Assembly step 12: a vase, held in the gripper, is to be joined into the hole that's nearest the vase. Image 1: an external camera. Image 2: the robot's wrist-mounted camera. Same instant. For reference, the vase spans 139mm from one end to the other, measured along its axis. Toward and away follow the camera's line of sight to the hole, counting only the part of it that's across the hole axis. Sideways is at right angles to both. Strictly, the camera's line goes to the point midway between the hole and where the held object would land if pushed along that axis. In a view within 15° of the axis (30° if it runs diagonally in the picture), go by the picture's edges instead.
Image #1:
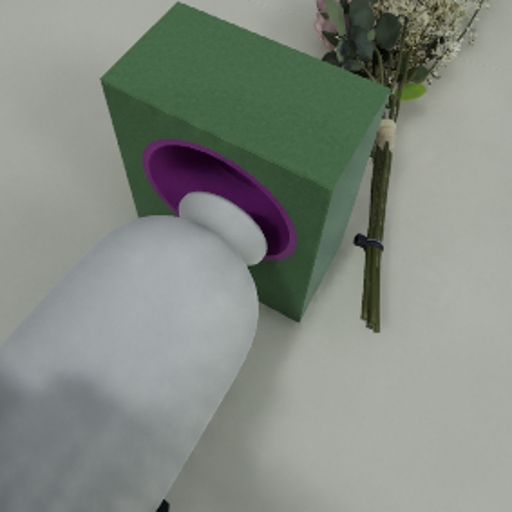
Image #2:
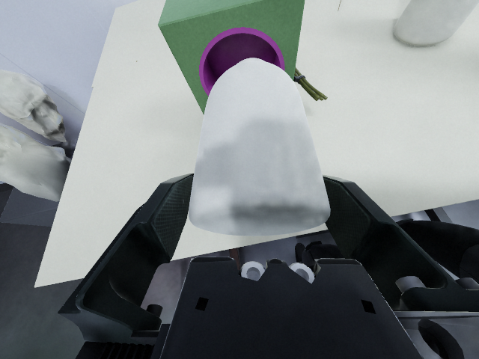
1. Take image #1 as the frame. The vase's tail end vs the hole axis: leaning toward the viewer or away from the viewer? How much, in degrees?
toward, 5°
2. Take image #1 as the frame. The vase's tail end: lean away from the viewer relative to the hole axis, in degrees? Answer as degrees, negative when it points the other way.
-5
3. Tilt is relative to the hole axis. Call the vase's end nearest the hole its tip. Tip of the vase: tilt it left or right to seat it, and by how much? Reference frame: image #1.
Left by 2°
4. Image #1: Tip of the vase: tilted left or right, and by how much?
Right by 2°
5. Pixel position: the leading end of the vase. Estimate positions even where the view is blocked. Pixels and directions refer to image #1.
[223, 227]
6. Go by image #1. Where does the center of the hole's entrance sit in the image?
[216, 204]
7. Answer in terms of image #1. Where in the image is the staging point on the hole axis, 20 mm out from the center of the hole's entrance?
[193, 236]
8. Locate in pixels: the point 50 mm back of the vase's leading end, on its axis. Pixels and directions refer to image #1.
[159, 313]
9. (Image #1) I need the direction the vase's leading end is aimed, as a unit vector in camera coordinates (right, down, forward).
[0.49, -0.64, 0.59]
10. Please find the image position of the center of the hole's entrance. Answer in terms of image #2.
[241, 79]
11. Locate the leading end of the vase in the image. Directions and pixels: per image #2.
[251, 84]
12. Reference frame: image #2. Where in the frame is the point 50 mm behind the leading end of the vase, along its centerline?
[252, 119]
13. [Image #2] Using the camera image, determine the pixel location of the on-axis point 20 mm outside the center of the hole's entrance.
[242, 93]
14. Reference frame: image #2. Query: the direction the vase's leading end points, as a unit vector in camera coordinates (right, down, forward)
[0.01, -0.88, 0.47]
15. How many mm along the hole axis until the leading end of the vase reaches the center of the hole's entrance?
9.2 mm
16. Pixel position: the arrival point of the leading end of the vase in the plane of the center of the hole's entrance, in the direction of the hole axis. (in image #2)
[250, 77]
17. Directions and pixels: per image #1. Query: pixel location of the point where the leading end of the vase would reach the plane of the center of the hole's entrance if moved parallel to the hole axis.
[233, 212]
